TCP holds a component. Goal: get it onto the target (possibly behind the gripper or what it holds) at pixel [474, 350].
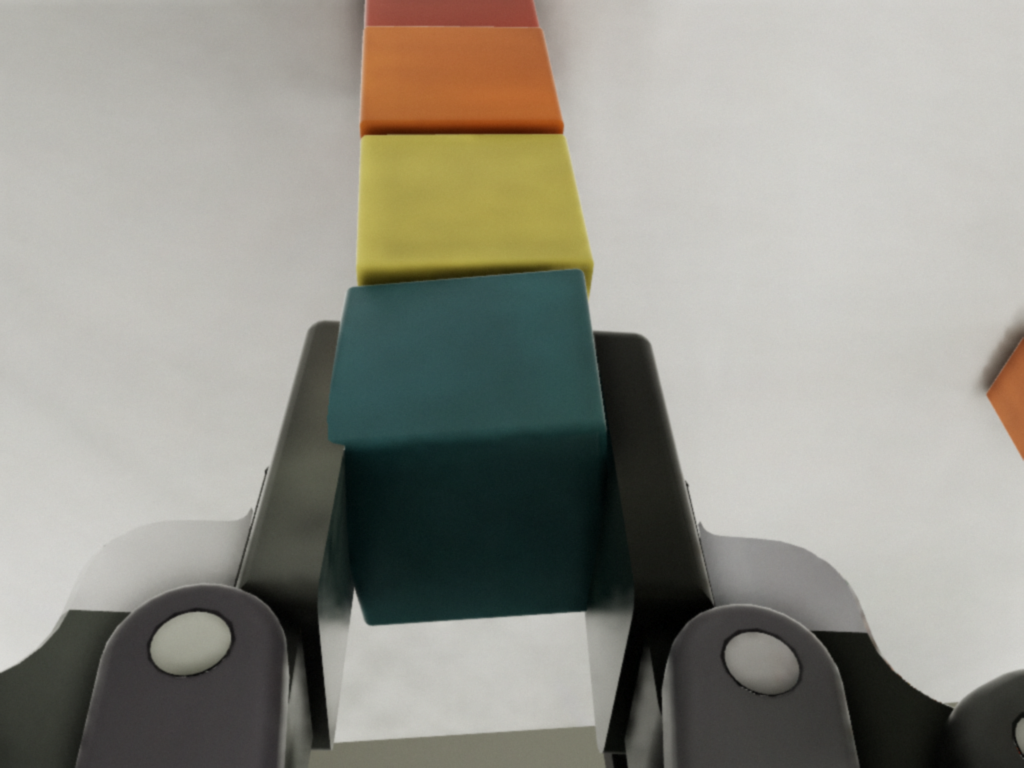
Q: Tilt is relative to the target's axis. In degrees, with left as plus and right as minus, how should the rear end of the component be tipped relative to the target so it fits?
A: -4°
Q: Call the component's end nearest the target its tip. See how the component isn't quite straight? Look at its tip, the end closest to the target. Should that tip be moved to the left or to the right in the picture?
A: Left
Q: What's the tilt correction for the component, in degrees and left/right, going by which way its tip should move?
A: 4° left
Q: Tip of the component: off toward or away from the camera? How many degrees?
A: Away, 8°
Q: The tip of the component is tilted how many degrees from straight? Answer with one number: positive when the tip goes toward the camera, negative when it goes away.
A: -8°
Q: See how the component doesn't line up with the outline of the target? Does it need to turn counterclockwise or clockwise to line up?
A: clockwise
